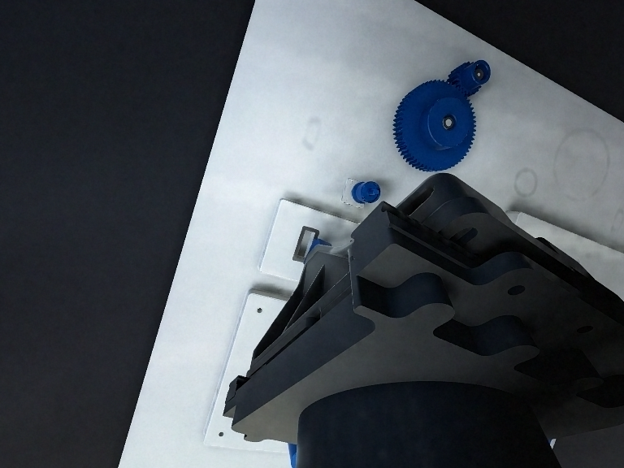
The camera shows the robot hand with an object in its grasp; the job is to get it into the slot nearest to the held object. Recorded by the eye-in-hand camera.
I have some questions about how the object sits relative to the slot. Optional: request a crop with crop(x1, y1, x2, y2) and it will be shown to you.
crop(240, 170, 340, 270)
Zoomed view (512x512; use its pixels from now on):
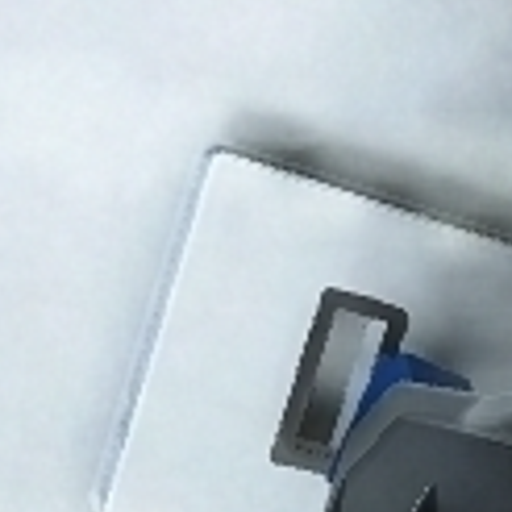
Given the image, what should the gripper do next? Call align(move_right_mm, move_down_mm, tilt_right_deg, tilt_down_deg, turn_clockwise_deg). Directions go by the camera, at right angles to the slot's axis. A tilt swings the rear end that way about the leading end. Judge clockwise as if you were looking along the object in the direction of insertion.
align(-4.4, -5.3, -4, -2, -7)
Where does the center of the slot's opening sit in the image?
(340,385)
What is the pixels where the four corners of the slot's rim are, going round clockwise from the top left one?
(336,306), (389,322), (345,462), (292,447)
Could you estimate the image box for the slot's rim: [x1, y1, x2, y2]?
[292, 306, 389, 462]
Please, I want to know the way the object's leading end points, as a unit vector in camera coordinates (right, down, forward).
[-0.29, -0.14, 0.95]
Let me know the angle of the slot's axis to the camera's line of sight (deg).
15
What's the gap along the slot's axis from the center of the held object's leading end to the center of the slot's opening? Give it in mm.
Unclear from nearly end-on: roughly 0 to 7 mm. A look from the side would settle it.
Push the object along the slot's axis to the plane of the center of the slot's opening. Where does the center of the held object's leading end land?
(373,423)
